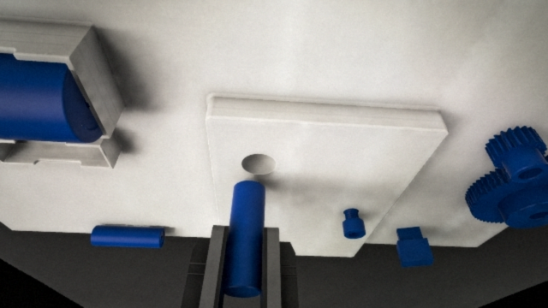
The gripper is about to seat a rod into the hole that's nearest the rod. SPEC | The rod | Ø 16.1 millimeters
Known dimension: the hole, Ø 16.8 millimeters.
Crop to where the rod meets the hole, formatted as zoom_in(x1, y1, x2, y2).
zoom_in(140, 98, 350, 308)
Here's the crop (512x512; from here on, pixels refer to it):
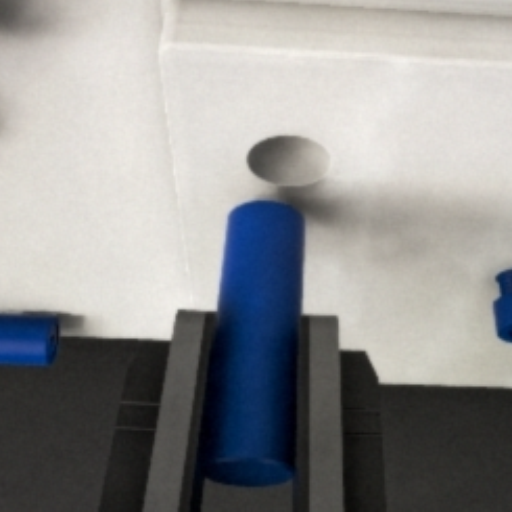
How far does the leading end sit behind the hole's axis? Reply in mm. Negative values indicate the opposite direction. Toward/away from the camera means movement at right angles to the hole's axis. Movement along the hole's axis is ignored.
10.3
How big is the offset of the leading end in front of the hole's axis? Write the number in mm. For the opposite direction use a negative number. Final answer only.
-10.3
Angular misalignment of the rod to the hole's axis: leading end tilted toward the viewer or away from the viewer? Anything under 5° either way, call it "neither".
neither
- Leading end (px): x=266, y=220
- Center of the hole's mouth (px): x=289, y=162
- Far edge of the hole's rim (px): x=287, y=186
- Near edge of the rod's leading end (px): x=267, y=198
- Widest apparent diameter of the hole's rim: 83 px
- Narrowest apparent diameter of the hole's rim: 50 px
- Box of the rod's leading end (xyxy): [227, 198, 305, 241]
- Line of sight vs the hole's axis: 53°
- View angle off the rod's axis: 58°
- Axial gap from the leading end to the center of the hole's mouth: 7.6 mm
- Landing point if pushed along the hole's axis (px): x=268, y=190
